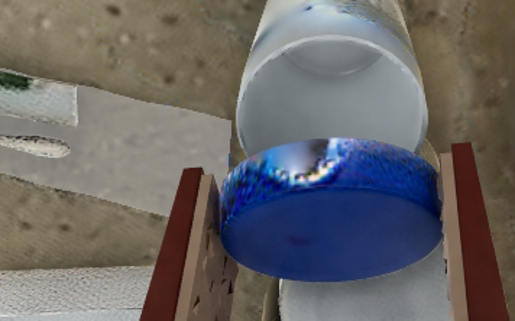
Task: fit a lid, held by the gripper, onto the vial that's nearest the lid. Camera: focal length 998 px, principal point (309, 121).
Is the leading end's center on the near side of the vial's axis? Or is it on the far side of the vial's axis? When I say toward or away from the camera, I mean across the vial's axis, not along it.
far side
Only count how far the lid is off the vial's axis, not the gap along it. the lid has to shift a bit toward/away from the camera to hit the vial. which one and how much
toward, 7.5 mm
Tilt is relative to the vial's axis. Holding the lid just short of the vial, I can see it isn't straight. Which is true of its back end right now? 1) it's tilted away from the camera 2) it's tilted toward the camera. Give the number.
1
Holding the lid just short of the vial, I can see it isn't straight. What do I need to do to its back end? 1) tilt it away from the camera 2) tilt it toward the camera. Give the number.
2
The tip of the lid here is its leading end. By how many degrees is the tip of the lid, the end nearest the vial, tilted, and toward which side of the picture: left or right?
2.8° to the left
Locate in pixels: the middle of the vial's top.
(331, 123)
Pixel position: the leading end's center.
(330, 193)
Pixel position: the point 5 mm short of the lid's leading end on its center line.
(331, 218)
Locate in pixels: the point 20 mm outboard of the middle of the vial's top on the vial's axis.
(331, 180)
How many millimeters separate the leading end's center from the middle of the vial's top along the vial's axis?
12.4 mm
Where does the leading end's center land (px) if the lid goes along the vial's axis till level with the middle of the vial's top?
(330, 157)
